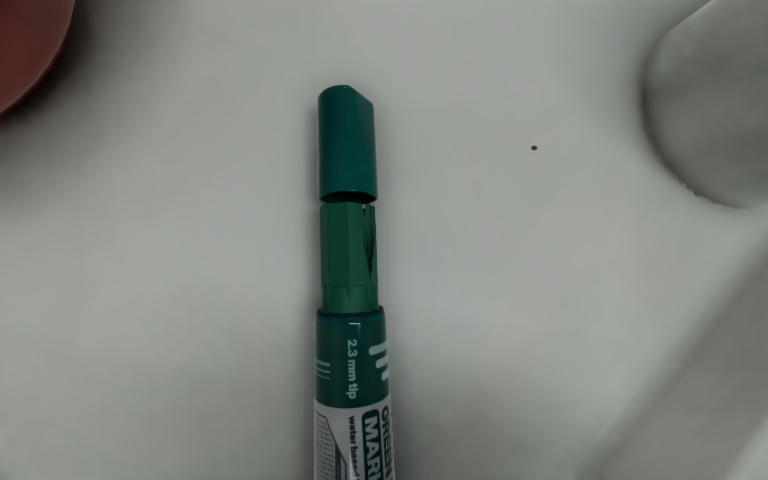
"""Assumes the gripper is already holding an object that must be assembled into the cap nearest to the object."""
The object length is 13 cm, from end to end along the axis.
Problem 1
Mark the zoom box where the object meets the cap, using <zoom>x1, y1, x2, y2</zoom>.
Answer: <zoom>200, 160, 490, 450</zoom>
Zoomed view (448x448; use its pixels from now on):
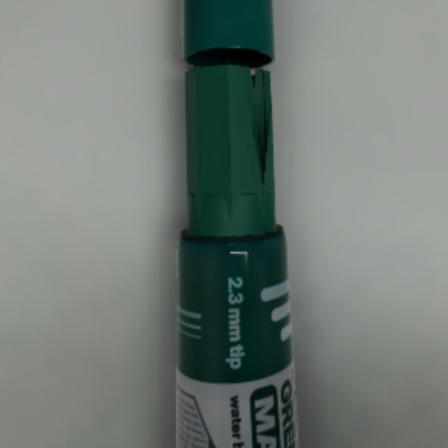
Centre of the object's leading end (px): (228, 72)
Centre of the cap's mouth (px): (228, 60)
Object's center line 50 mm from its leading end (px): (235, 350)
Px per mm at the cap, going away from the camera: 1.2
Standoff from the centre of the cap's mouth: 3.4 mm
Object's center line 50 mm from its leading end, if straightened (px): (233, 356)
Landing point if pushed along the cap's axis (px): (227, 53)

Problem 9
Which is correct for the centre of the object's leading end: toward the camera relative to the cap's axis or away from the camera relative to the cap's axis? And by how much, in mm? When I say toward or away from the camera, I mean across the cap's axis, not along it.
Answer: Toward, 4.7 mm

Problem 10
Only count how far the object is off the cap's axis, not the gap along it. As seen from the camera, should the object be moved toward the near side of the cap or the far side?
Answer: far

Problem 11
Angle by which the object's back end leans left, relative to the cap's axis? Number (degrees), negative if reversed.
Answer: 0

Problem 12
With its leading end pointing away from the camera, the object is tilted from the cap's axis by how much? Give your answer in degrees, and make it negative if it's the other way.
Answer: -3

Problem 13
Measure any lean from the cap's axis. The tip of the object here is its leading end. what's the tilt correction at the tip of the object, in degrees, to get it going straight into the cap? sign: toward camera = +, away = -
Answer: -3°
